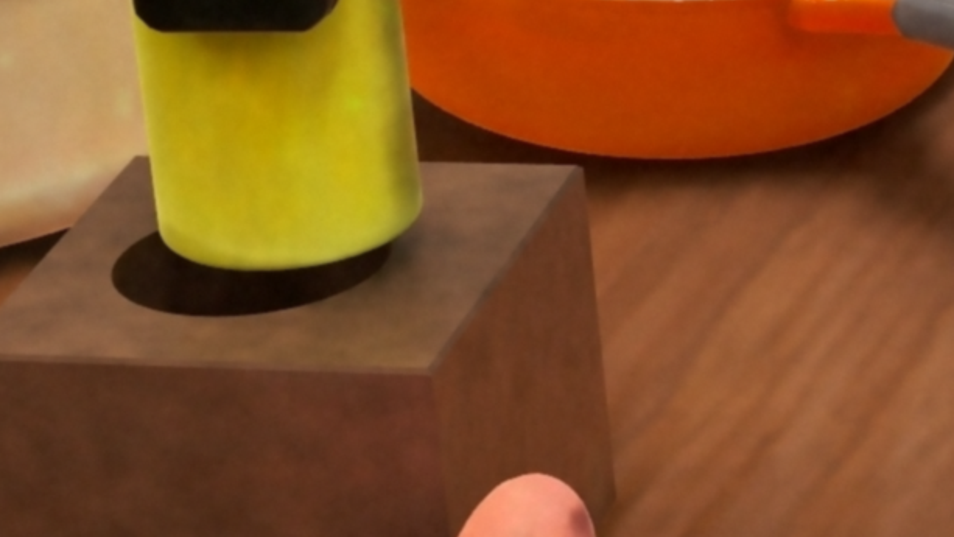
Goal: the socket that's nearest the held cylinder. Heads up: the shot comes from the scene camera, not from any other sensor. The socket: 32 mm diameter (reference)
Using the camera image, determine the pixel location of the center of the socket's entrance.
[251, 259]
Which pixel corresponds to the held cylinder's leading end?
[291, 220]
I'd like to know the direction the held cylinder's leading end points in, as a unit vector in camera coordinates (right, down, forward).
[0.12, 0.92, 0.39]
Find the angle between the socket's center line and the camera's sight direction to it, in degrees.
68
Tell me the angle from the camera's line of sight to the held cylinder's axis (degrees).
68
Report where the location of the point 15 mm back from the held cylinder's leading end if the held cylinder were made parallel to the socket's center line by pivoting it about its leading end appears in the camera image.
[276, 96]
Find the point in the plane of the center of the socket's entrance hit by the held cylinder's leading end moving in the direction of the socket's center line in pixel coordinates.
[295, 257]
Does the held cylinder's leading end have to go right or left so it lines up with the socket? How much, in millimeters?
5.1 mm left
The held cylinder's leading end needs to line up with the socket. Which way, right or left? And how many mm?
5.1 mm left
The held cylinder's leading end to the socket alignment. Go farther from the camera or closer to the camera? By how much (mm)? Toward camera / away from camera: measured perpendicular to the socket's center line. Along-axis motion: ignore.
0.9 mm farther
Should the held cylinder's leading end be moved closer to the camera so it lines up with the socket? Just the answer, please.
no
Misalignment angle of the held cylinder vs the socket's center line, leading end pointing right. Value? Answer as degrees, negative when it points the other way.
0
